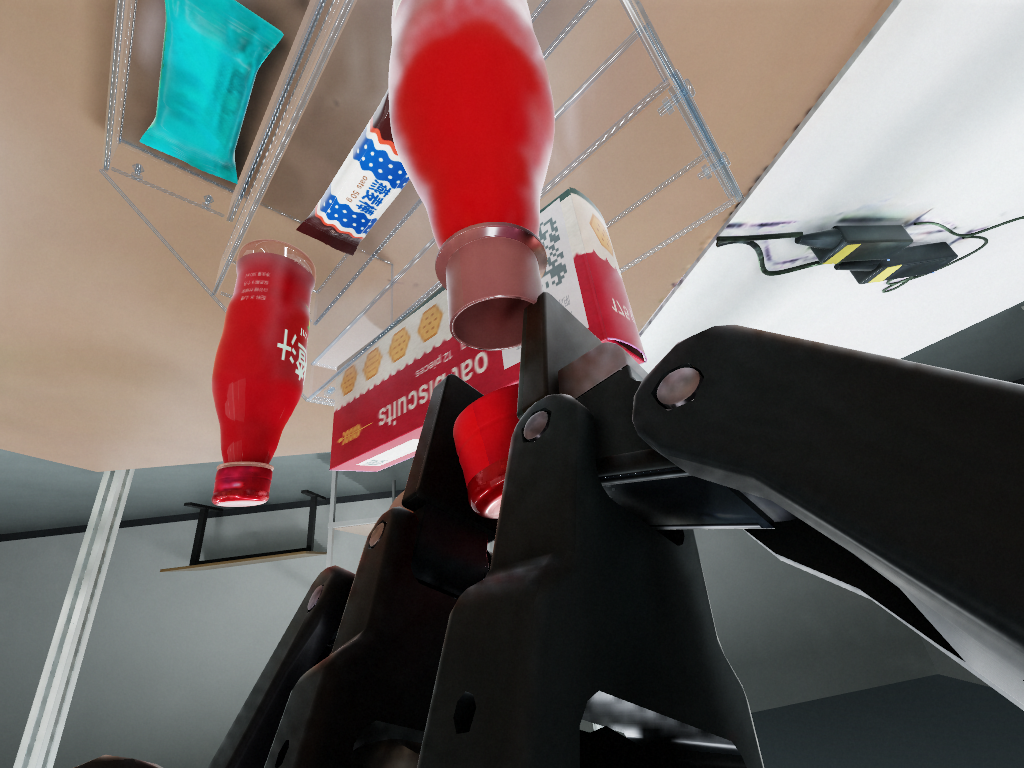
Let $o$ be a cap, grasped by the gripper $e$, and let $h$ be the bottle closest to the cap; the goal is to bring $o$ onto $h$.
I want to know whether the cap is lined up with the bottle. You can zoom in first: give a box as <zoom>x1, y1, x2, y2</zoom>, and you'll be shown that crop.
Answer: <zoom>370, 280, 590, 500</zoom>
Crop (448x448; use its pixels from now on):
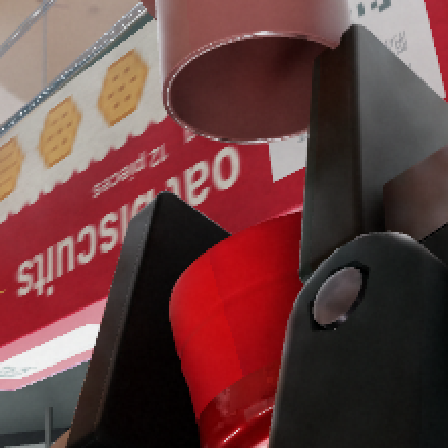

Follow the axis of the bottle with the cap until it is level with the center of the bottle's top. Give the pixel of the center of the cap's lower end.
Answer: (270, 112)

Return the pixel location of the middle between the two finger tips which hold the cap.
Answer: (293, 178)

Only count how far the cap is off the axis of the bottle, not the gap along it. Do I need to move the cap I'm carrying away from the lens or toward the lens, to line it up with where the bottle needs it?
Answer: I need to move it toward the lens.

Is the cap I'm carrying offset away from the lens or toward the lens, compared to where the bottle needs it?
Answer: It's offset away from the lens.

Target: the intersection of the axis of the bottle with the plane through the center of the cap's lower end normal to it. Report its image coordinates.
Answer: (285, 265)

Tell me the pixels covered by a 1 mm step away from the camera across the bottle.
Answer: 4.6

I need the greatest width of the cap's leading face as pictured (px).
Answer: 255

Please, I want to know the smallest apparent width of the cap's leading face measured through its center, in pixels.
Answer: 112

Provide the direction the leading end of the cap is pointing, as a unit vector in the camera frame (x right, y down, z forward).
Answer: [-0.28, -0.82, 0.50]

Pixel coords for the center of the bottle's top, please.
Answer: (263, 94)

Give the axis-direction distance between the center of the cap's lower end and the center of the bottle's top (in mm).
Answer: 21.4

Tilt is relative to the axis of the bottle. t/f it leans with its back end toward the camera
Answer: true

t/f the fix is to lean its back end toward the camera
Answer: false

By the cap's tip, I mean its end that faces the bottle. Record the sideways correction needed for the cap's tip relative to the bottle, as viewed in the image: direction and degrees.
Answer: Right, 10°

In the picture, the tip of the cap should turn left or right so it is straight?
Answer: right

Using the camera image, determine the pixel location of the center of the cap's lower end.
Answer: (292, 276)
